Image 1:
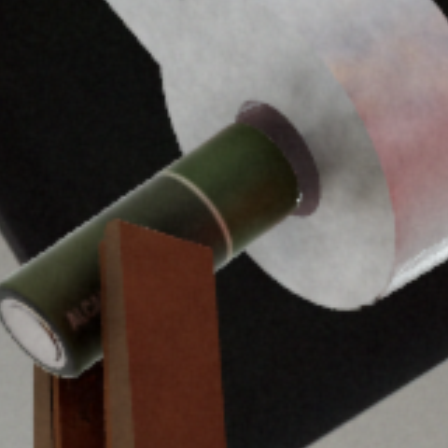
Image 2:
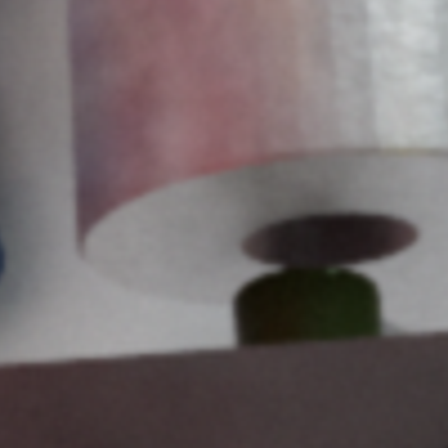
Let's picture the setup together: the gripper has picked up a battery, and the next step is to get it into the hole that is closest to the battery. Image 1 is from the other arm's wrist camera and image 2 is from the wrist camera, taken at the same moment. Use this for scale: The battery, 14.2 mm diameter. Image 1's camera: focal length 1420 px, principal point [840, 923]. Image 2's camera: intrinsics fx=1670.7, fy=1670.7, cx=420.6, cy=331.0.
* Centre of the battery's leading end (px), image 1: [270, 163]
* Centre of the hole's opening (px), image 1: [277, 160]
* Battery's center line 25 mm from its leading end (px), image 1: [158, 243]
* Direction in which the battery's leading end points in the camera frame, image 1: [0.47, -0.74, 0.48]
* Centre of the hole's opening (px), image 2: [330, 241]
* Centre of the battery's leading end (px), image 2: [304, 278]
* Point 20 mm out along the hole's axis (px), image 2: [346, 443]
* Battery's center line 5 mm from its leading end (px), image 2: [308, 326]
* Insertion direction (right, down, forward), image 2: [-0.09, -0.97, 0.24]
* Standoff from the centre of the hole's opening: 3.5 mm
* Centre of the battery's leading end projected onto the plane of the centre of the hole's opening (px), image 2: [302, 244]
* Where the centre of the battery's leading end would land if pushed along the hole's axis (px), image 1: [286, 155]
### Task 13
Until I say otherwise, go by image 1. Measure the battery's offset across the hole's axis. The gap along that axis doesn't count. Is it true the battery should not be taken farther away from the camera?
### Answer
No
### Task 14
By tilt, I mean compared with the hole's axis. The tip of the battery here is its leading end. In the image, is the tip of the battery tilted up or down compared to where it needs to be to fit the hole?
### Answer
up
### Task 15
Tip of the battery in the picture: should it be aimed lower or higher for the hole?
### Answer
lower
